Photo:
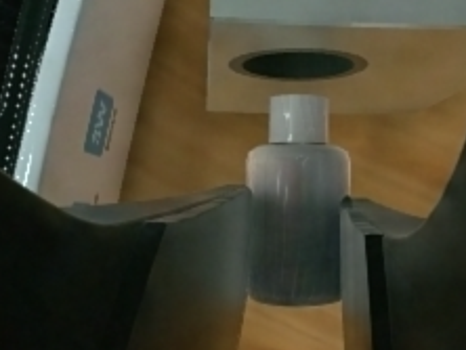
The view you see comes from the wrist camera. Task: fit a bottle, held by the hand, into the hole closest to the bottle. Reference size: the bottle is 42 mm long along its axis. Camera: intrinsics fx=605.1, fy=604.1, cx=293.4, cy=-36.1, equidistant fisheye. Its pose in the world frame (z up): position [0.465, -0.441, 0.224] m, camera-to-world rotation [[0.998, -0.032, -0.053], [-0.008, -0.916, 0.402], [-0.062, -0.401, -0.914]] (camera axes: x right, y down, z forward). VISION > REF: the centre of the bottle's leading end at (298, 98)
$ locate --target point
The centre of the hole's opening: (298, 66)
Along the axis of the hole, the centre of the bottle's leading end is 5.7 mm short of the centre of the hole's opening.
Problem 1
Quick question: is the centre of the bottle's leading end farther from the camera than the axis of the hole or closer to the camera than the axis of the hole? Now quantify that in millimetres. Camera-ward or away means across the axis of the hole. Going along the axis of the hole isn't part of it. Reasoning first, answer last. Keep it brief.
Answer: Leading end at (298, 98), hole at (298, 66)
Gap along the axis ≈ 5.7 mm
Pushed straight in, it lands at (298, 71)
Its miss has a component of 4.6 px farther from the camera
Scale that way ≈ 1.17 px/mm
Offset = 4.6 / 1.17 = 3.9 mm
Final answer: 3.9 mm farther
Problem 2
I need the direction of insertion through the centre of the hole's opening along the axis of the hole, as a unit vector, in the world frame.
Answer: [0.00, 1.00, 0.00]
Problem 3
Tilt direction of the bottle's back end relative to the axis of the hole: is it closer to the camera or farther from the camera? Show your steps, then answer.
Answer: If it were straight, the bottle would be seen about 79° from end-on
It's seen about 83° from end-on
Its back end leans 83 - 79 = 4° farther from the camera, so its leading end points closer to the camera
Final answer: Farther
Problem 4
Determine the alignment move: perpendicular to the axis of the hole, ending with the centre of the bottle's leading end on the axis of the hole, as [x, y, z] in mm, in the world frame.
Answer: [0.2, 0.0, 4.0]
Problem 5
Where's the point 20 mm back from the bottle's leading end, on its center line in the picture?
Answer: (298, 195)
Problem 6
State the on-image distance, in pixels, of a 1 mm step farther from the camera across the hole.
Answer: 1.2
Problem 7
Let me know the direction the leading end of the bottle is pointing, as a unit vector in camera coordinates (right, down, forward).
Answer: [0.01, -0.94, 0.34]
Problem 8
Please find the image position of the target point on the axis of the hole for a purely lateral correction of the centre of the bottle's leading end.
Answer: (298, 94)
